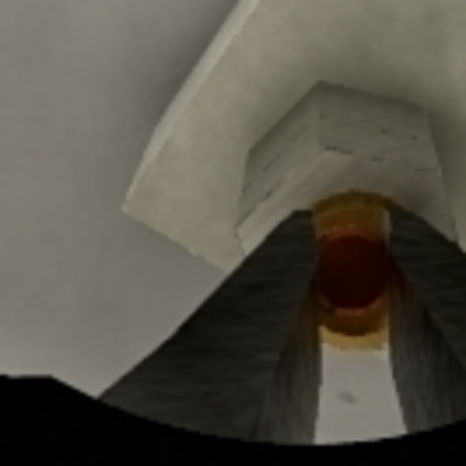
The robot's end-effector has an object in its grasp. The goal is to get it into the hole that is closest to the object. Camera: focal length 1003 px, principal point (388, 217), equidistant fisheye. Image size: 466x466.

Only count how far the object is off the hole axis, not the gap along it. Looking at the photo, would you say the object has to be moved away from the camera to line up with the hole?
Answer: Yes

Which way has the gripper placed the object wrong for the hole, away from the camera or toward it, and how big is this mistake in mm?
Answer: Toward the camera, 8 mm.

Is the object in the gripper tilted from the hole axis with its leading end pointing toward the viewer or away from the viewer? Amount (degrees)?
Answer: 23 deg away

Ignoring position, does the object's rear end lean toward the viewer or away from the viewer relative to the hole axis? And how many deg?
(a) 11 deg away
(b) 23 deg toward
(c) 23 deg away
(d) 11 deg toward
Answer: b

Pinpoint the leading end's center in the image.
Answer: (350, 267)

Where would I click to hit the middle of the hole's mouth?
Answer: (355, 295)

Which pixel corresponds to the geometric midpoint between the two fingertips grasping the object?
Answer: (351, 256)

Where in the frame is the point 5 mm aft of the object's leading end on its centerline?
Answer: (351, 271)

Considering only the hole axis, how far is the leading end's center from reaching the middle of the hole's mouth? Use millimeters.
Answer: 6 mm

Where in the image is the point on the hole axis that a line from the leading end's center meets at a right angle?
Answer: (357, 316)

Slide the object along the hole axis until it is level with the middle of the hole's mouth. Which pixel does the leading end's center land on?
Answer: (349, 247)

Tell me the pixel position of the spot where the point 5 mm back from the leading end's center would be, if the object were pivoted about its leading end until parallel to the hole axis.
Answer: (351, 284)
